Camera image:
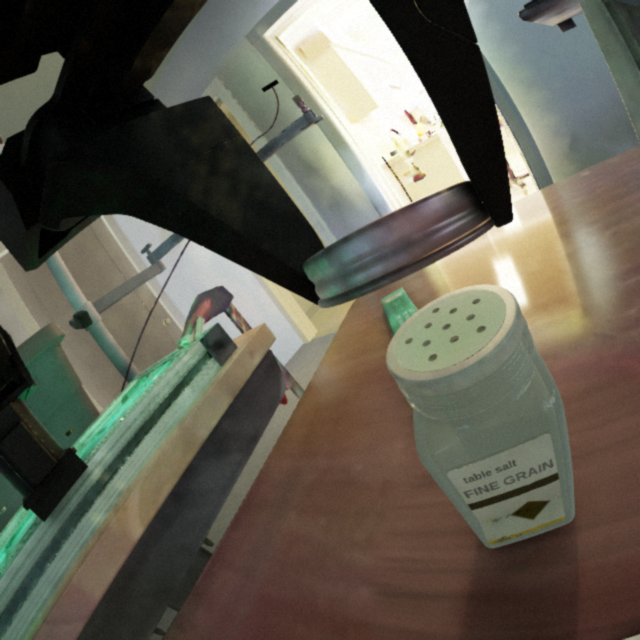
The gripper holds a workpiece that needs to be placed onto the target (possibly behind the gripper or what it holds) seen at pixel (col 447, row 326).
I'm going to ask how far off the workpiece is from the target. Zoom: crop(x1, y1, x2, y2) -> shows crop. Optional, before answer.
crop(230, 100, 580, 450)
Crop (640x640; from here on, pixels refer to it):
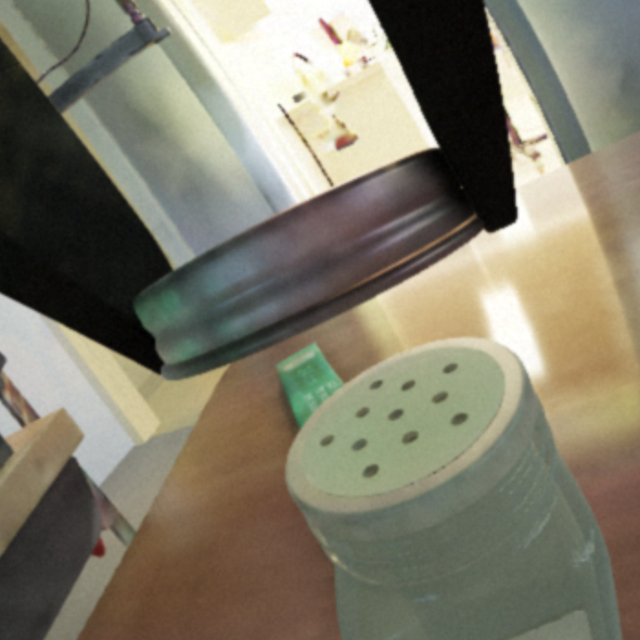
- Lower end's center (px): (325, 297)
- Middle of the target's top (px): (397, 414)
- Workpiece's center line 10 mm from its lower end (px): (289, 224)
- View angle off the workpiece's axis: 84 degrees
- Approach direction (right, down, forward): [0.57, 0.77, 0.29]
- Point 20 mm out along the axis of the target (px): (332, 297)
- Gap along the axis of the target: 22 mm
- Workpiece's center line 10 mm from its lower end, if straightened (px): (283, 229)
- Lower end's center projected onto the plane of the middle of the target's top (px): (399, 430)

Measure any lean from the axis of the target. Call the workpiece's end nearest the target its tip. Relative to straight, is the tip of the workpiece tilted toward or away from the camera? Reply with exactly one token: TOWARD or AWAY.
TOWARD

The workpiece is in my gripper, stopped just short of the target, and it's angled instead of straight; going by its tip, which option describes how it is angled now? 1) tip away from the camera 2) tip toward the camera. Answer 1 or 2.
2

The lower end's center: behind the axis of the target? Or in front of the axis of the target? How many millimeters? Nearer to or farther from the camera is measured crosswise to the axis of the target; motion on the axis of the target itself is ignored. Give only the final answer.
4 mm in front

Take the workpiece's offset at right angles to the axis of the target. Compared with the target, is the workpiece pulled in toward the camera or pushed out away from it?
Pulled in

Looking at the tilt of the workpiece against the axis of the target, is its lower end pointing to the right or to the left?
Left

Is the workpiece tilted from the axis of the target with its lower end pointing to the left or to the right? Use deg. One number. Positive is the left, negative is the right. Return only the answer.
5
